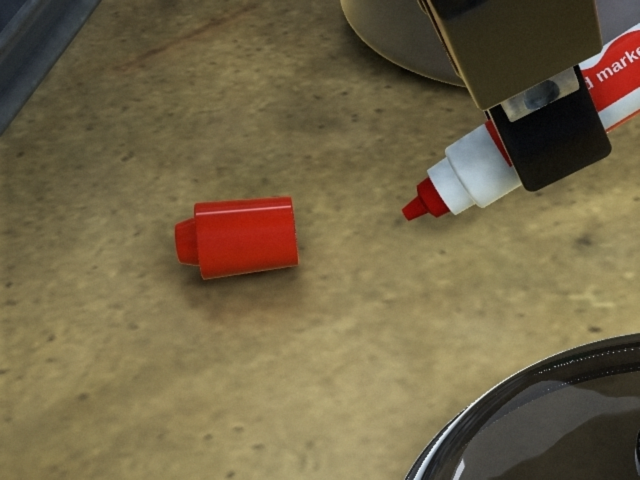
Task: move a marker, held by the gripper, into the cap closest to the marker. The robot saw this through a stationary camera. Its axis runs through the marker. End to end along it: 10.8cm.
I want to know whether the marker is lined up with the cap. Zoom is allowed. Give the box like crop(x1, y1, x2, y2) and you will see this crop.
crop(230, 20, 610, 400)
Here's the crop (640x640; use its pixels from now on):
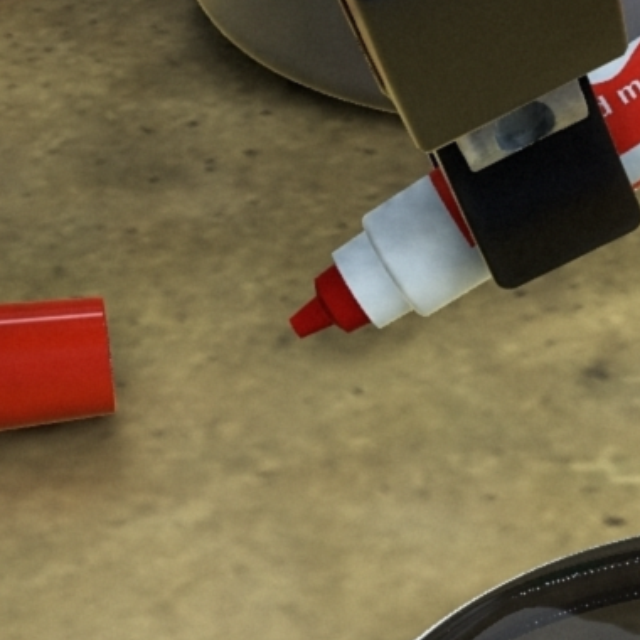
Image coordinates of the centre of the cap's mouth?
[109, 354]
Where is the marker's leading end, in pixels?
[295, 328]
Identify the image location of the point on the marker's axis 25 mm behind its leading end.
[449, 232]
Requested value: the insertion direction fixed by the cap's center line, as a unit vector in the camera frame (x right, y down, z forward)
[-0.99, 0.11, -0.01]
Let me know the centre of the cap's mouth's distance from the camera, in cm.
38.5 cm
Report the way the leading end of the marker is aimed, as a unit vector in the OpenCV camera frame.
[-0.83, 0.52, 0.18]
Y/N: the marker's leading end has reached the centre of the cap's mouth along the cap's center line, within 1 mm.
no
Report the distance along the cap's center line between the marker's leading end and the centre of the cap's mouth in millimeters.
25.9 mm
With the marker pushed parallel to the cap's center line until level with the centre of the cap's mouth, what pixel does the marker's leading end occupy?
[109, 349]
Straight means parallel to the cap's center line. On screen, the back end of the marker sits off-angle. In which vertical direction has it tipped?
Up
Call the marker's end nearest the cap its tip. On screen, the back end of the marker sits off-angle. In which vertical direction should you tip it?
Down
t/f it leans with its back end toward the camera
true
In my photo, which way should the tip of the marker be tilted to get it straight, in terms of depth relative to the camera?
Toward the camera
